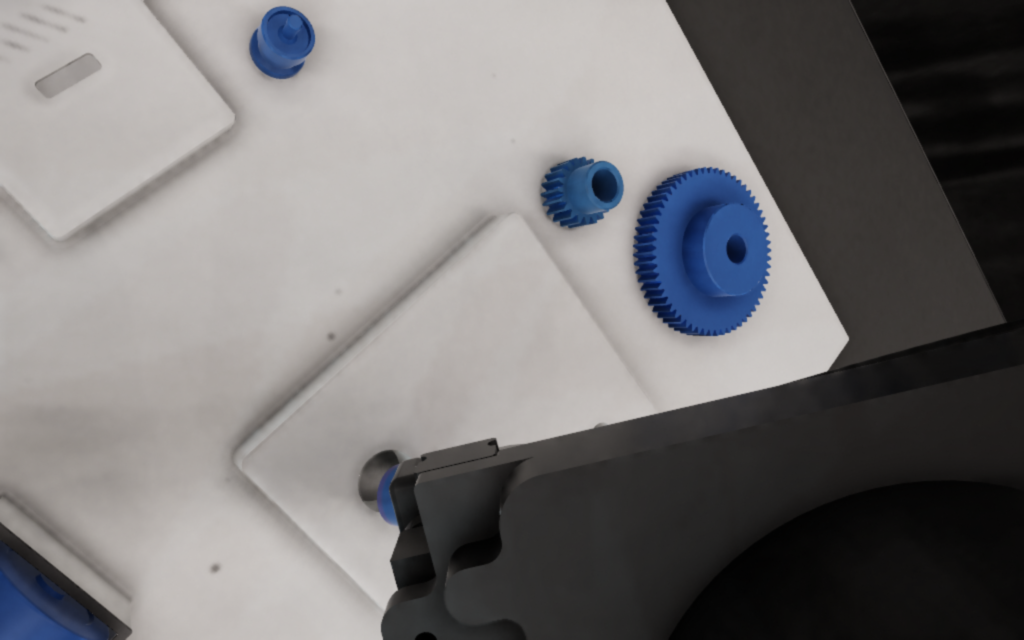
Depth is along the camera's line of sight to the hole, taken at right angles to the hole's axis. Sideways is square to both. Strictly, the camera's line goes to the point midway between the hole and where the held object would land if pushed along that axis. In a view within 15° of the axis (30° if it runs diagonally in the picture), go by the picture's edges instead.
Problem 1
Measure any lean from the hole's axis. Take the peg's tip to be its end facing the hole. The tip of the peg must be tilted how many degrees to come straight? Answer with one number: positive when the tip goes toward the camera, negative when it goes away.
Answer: -14.7°
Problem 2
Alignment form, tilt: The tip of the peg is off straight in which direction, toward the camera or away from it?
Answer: The tip is off straight by 14.7° toward the camera.
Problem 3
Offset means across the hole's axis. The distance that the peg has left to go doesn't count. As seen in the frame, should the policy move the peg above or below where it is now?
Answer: Above
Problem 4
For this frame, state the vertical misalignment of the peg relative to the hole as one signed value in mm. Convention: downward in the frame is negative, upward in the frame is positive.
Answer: -1.7 mm
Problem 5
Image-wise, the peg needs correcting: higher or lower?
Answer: Higher
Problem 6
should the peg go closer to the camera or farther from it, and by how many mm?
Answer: closer to the camera, 2.0 mm
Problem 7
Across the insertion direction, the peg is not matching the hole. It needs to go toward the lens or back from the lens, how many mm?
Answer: Toward the lens, 2.0 mm.
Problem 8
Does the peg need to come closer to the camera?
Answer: Yes.
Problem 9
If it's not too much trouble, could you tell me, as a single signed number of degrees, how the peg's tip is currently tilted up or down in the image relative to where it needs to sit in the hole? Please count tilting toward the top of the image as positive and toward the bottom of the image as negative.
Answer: -16.2°
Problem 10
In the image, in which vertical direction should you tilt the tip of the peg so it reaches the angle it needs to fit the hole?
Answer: Up
